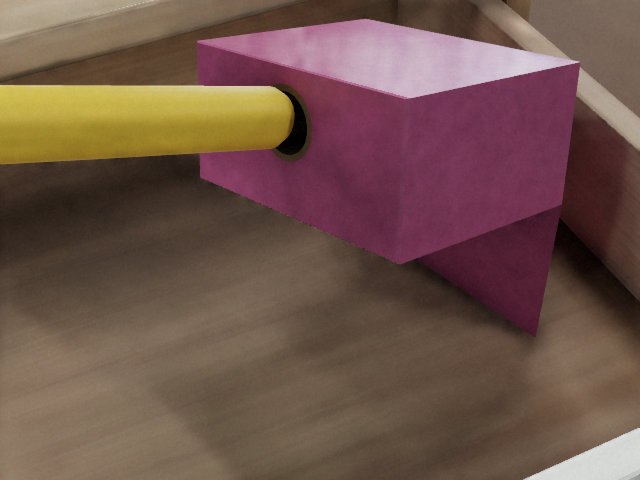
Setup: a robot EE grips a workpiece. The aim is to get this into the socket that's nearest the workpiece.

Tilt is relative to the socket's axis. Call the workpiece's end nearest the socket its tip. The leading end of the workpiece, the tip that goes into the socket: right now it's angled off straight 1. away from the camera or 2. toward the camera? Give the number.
1

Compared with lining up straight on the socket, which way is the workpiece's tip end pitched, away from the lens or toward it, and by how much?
Away from the lens, 2°

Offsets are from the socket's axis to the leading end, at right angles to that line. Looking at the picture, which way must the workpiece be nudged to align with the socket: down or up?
Down

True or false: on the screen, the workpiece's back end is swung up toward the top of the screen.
True

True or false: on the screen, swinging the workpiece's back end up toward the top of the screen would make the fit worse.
True
